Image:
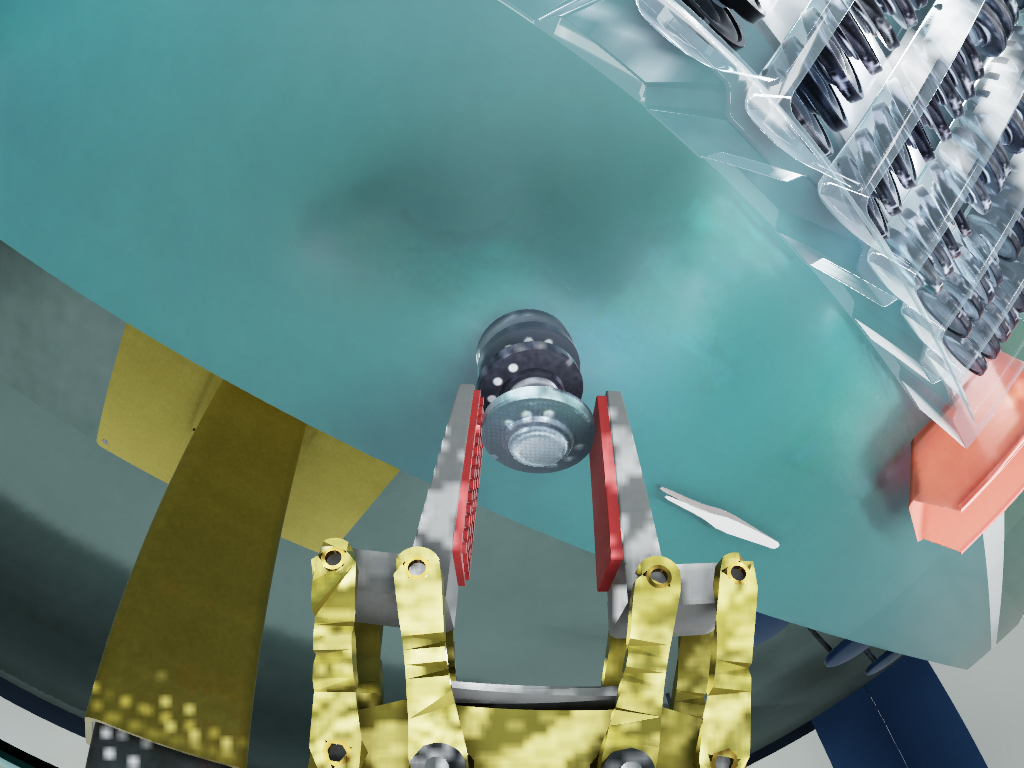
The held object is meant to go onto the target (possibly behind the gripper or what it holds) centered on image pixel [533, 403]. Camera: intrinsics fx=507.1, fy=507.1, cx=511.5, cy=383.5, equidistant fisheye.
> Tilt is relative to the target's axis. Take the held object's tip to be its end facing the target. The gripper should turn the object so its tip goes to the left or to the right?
So the tip goes to the left.

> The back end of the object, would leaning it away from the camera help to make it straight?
No

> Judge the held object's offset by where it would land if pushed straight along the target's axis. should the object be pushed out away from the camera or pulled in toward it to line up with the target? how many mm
pulled in toward the camera, 4.0 mm

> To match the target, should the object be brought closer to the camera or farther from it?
Closer
